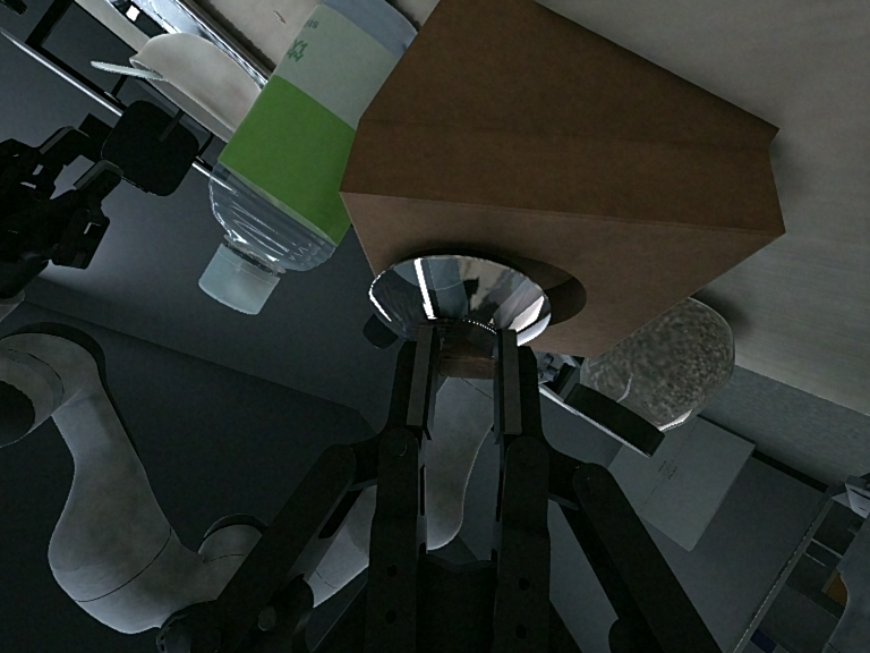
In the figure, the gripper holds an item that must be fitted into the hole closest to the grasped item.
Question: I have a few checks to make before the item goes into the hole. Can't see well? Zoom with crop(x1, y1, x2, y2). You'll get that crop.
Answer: crop(250, 80, 700, 530)
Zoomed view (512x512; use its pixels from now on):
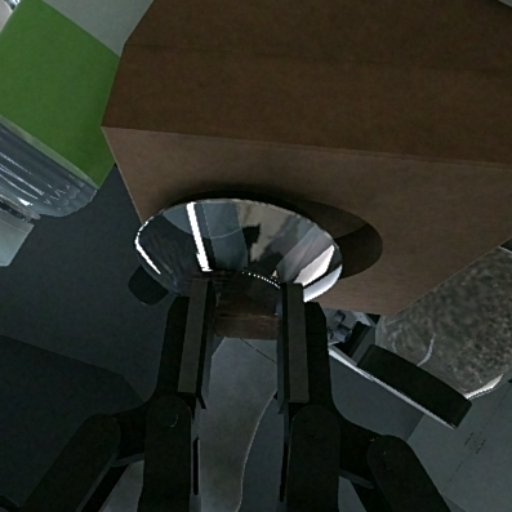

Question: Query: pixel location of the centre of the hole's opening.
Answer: (278, 249)

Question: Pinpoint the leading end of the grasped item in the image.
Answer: (237, 249)

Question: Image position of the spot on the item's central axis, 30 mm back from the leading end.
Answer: (229, 318)

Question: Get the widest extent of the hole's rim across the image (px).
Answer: 201 px

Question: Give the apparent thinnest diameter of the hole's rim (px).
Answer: 86 px

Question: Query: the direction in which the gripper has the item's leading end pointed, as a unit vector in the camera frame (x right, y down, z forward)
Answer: [0.13, -0.87, 0.47]

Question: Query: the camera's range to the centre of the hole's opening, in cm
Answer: 17.2 cm

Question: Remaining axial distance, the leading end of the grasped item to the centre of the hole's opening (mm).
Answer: 6.1 mm

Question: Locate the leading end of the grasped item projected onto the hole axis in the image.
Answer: (276, 262)

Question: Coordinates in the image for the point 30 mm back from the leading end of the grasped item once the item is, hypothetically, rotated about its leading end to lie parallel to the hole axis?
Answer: (228, 322)

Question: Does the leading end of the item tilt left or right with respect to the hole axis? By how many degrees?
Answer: left, 1°

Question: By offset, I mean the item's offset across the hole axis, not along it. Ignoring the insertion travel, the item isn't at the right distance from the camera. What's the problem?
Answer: It's too close to the camera.

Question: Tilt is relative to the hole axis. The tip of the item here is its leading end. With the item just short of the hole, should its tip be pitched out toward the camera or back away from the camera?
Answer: Out toward the camera

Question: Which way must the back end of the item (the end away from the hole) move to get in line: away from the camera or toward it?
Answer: Away from the camera
